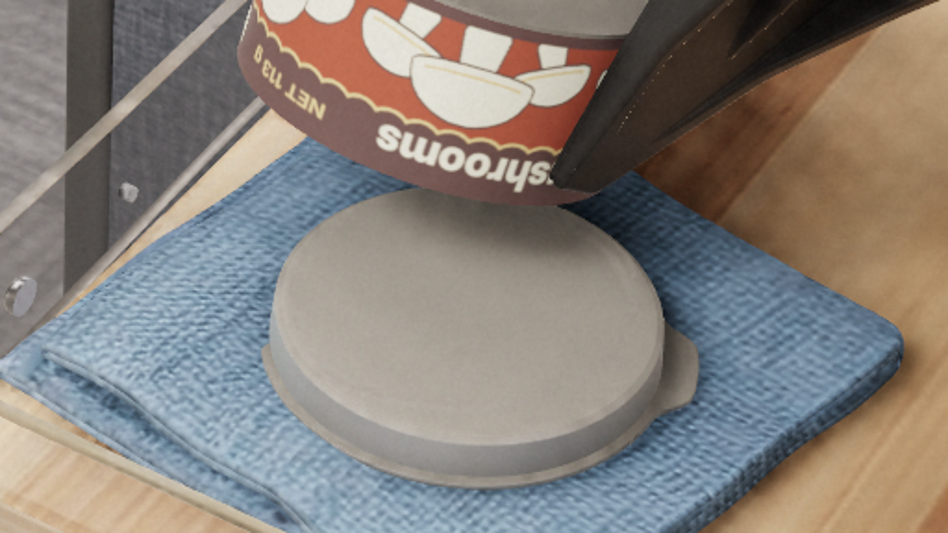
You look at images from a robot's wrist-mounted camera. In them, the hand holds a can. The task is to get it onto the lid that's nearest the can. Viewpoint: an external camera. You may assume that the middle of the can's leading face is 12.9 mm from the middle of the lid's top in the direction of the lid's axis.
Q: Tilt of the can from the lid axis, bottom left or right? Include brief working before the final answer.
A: Bottom at [427, 105]
10 mm back along its center line: [446, 52]
If it were straight, that would be at [432, 57]
The difference has a component of 13.2 px right
At about 6.15 px/mm, that's 13.2 / 6.15 = 2.1 mm
Its back end leans asin(2.1 / 10) = 12° that way, so its bottom points left
Answer: Left
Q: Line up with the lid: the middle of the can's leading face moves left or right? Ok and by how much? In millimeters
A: Right, 10.3 mm
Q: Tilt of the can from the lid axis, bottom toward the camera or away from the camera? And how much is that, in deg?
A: Toward, 15°
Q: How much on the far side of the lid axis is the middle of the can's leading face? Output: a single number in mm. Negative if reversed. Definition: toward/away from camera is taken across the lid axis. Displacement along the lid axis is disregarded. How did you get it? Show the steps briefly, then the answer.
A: Bottom at [427, 105], lid at [470, 306]
Gap along the axis ≈ 12.9 mm
Pushed straight on, it lands at [421, 166]
Its miss has a component of 133.5 px away from the camera
Scale that way ≈ 3.93 px/mm
Offset = 133.5 / 3.93 = 34.0 mm
Answer: 34.0
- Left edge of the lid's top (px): [273, 285]
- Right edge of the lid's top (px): [667, 327]
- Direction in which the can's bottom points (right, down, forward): [-0.31, 0.86, 0.41]
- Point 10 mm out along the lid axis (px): [475, 258]
